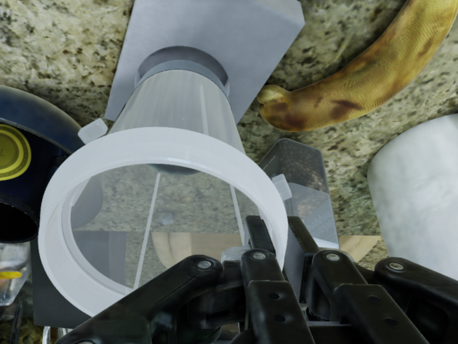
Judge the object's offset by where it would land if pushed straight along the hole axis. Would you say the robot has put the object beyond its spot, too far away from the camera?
No
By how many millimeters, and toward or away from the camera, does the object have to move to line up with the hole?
10.2 mm away from the camera.
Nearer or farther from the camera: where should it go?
farther
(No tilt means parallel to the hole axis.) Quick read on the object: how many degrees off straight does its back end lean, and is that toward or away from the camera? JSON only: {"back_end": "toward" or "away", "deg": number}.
{"back_end": "toward", "deg": 19}
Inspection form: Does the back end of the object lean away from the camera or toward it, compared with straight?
The back end leans 19° toward the camera.
